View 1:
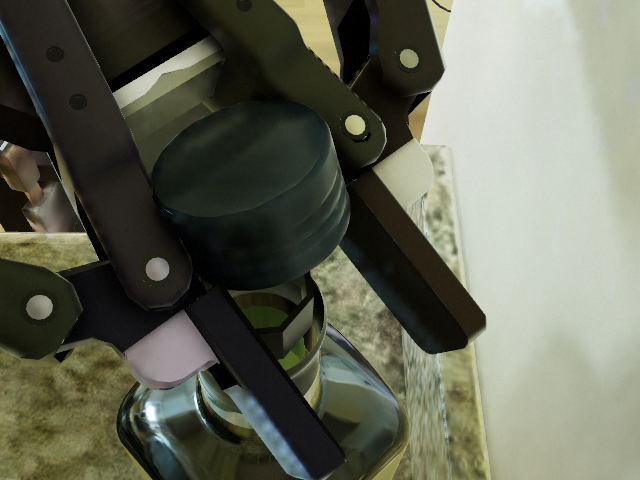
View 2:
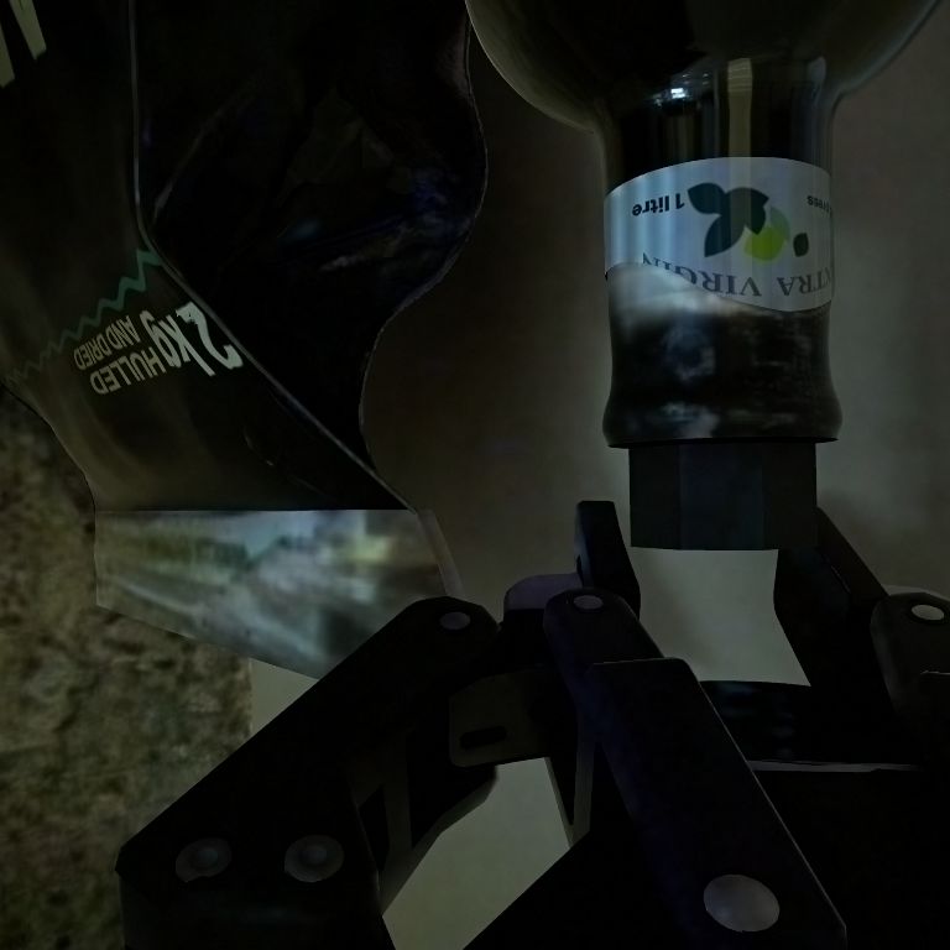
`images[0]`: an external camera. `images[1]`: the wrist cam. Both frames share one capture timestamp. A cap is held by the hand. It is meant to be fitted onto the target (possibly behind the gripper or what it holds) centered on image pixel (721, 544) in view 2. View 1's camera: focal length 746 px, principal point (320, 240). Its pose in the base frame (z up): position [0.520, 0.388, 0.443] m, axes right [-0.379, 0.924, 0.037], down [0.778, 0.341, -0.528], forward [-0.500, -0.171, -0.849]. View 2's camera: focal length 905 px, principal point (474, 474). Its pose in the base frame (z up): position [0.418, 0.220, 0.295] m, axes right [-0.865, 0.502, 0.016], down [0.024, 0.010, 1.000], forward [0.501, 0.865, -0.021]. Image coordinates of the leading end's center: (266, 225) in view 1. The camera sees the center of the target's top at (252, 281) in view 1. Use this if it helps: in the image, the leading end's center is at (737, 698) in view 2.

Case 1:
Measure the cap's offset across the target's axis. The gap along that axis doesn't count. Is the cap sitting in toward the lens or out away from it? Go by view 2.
out

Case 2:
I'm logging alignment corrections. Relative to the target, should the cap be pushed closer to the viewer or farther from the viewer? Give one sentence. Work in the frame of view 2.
It should be pushed closer to the viewer.

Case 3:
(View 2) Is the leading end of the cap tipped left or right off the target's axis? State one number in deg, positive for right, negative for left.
-1

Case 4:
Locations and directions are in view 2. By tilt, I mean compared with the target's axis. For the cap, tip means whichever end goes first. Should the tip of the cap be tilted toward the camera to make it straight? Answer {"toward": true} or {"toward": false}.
{"toward": true}

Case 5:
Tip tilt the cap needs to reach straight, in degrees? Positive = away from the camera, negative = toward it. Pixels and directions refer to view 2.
-21°

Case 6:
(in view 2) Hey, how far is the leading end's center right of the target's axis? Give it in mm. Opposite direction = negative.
1.8

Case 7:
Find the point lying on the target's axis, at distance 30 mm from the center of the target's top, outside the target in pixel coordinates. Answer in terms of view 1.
(245, 200)

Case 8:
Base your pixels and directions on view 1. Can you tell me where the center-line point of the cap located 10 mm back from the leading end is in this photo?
(250, 185)

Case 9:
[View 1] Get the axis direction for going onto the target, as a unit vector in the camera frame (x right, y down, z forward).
[-0.04, 0.53, 0.85]

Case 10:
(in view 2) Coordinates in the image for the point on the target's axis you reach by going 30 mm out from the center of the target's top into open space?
(726, 753)

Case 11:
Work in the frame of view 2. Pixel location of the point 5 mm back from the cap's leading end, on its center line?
(738, 733)

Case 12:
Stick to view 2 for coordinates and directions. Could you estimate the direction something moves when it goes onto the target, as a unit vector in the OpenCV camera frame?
[-0.02, -1.00, 0.02]

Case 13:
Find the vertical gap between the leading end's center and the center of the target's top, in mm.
22.8

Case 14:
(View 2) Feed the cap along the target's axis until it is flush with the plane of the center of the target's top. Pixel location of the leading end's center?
(734, 543)

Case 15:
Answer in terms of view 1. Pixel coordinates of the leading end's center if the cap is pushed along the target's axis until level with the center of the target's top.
(268, 283)
